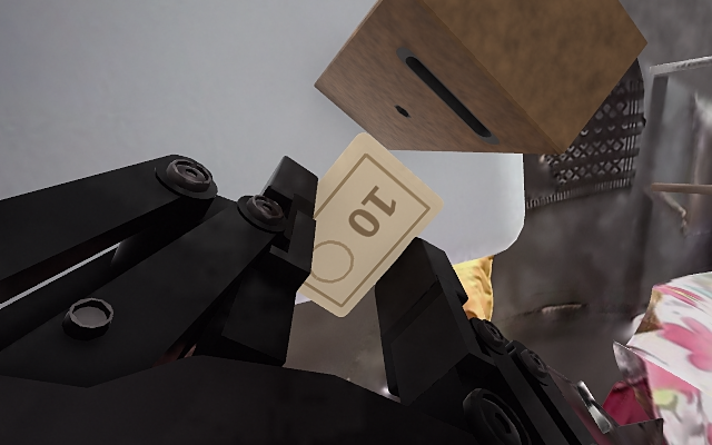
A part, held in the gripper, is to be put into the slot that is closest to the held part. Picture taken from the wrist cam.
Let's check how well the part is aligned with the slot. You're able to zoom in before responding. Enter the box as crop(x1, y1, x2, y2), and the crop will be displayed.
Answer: crop(250, 0, 650, 400)
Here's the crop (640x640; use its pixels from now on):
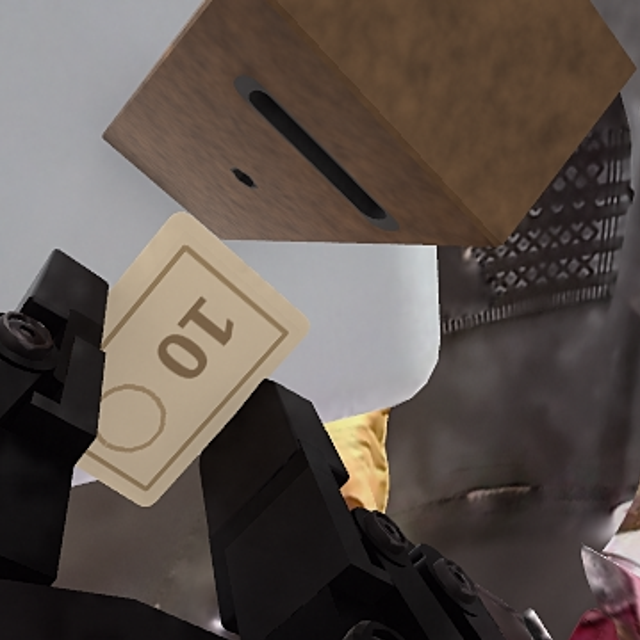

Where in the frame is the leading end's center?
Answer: x=250, y=267

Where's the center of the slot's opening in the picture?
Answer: x=319, y=159

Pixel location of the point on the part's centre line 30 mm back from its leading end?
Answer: x=114, y=426

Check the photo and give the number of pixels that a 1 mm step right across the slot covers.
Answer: 7.1

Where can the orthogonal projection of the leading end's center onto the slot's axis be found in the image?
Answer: x=240, y=263

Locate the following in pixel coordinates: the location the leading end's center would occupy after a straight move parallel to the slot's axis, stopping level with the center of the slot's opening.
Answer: x=331, y=159

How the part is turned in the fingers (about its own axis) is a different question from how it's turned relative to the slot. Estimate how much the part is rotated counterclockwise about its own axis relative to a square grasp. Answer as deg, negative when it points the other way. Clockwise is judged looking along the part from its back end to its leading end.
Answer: -1

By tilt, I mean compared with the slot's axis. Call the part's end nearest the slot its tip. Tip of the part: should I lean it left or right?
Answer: Left.

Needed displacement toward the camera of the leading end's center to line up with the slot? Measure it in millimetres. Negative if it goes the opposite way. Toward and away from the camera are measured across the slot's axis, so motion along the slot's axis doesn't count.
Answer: -2.2

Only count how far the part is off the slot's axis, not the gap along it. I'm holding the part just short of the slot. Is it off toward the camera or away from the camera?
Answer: It's off toward the camera.

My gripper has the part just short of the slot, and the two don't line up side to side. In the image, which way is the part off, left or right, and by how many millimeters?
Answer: Right, 1.4 mm

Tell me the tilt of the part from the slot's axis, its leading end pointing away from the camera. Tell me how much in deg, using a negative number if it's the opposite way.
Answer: -8

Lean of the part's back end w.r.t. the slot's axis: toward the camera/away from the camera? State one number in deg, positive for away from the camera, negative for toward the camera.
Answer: 8
